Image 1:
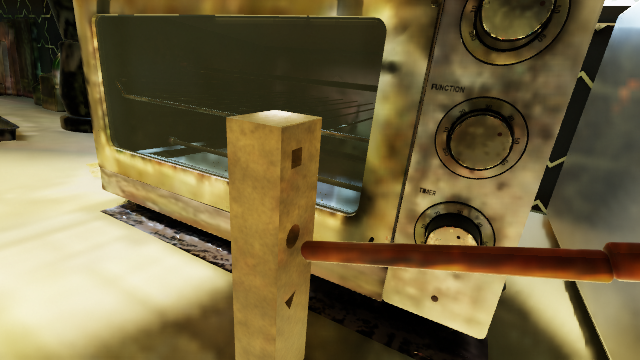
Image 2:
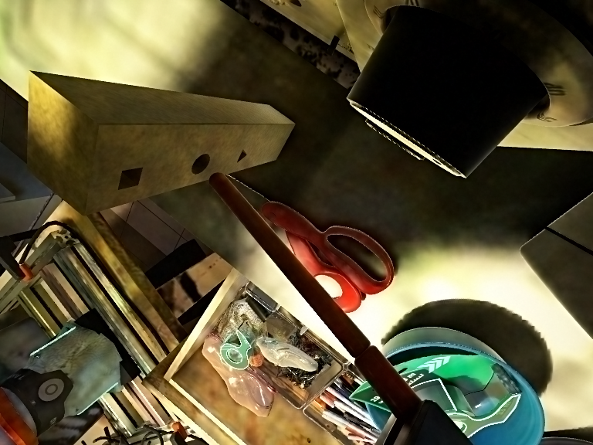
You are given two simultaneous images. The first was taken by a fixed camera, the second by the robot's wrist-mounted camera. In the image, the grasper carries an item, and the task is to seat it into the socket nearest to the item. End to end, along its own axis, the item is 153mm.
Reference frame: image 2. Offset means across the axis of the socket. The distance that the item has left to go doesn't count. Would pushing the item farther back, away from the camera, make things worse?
Yes
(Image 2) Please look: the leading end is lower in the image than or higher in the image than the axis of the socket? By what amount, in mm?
Lower, 1.1 mm
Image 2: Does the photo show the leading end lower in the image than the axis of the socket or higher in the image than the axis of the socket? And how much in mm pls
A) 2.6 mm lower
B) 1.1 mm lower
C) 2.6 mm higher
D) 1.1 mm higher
B
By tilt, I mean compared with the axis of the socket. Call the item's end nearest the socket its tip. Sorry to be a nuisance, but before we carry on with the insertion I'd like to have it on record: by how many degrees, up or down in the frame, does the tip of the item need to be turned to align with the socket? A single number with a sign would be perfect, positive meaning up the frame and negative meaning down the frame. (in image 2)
-10°
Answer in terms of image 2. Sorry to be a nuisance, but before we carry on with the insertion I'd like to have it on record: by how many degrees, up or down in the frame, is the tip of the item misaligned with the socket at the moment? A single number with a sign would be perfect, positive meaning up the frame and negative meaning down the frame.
+10°
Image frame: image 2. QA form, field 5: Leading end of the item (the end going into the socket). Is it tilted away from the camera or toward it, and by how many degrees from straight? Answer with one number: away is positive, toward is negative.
16°
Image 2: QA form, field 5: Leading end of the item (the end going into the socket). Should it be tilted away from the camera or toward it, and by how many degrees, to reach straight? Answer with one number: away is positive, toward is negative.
-16°
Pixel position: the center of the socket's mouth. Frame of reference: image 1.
[293, 236]
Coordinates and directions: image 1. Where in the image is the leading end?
[304, 250]
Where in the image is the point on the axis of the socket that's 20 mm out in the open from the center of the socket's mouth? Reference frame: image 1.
[331, 249]
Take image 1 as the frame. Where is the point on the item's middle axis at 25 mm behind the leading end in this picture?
[354, 252]
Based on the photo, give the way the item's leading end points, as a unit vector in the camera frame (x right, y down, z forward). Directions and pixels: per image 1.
[-0.85, 0.09, 0.51]
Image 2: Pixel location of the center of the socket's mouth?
[200, 164]
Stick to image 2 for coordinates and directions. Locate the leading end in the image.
[215, 177]
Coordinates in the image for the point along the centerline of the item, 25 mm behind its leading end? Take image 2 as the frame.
[243, 210]
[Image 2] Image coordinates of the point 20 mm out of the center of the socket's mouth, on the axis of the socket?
[232, 187]
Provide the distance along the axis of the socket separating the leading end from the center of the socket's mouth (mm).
8.3 mm
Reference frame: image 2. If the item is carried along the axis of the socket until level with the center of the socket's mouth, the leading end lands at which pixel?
[202, 168]
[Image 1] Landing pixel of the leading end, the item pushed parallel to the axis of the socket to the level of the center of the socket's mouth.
[289, 244]
